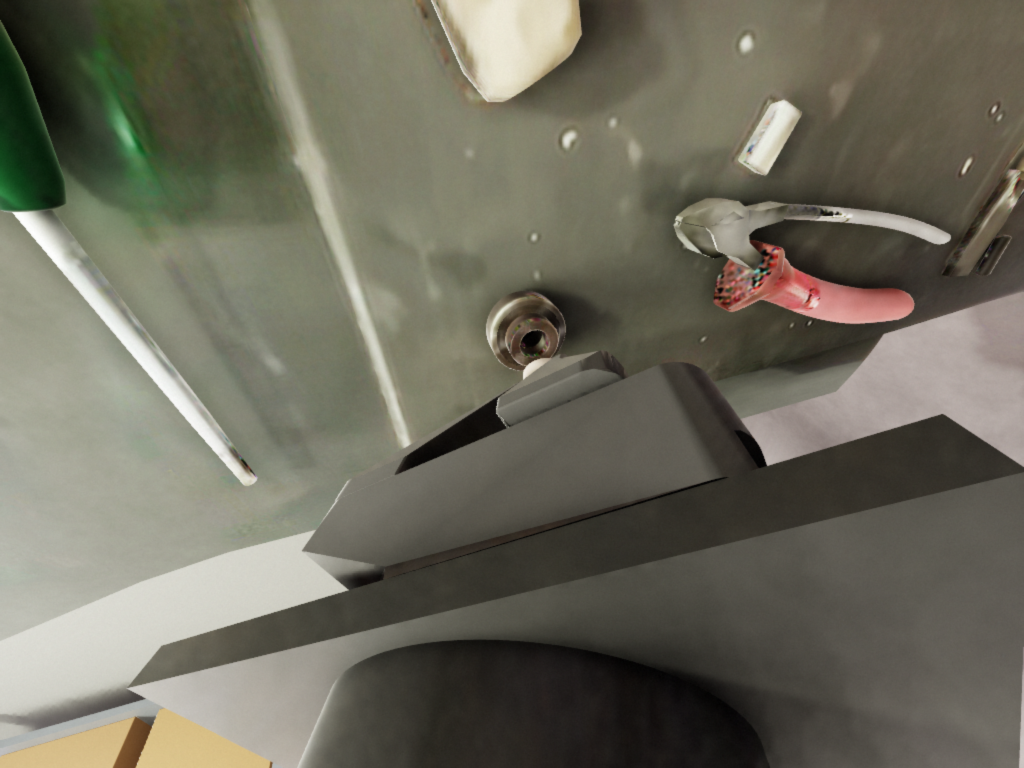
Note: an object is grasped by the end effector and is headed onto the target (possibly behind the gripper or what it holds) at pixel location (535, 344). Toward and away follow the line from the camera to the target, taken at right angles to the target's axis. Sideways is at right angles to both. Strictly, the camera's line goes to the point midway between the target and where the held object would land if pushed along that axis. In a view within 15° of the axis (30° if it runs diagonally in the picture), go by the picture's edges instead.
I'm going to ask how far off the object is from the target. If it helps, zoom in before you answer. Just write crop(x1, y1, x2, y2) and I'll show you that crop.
crop(460, 290, 610, 440)
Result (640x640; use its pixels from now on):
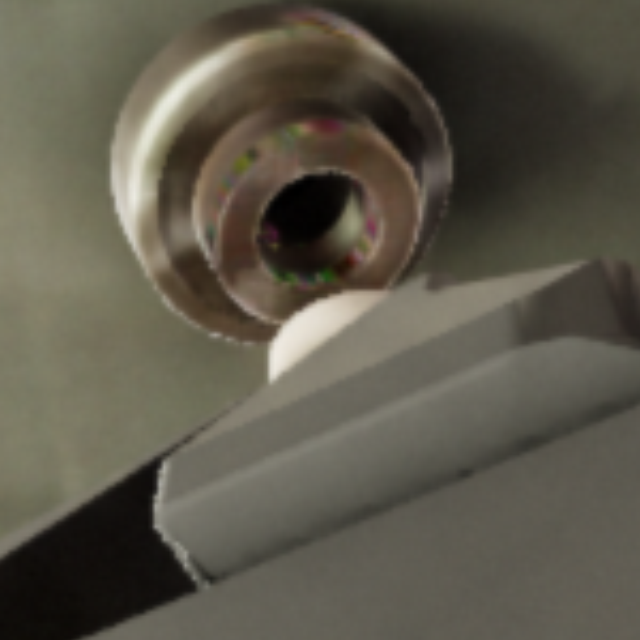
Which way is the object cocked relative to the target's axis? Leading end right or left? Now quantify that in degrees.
Right, 16.4°
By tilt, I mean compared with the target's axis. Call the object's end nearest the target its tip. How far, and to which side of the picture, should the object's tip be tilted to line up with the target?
16.4° to the left
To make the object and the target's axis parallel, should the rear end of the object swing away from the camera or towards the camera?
Towards
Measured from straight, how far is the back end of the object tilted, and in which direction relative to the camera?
6.8°, away from the camera
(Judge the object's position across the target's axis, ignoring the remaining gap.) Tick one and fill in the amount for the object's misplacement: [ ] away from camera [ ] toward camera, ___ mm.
Away from camera, 8.8 mm
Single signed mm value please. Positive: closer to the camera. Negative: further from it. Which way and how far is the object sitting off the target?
-8.8
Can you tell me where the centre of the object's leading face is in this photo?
[360, 350]
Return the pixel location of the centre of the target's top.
[320, 234]
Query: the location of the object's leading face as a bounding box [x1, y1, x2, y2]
[267, 282, 451, 412]
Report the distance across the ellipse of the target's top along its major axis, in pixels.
222 px
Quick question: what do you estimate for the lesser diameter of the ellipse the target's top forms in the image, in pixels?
185 px
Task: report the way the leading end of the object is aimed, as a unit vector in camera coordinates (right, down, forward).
[-0.07, -0.73, 0.68]
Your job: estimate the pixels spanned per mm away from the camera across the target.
9.8
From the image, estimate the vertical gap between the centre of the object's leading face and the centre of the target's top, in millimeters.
5.2 mm
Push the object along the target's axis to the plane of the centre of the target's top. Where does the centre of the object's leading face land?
[340, 321]
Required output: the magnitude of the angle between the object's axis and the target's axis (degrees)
17.7°
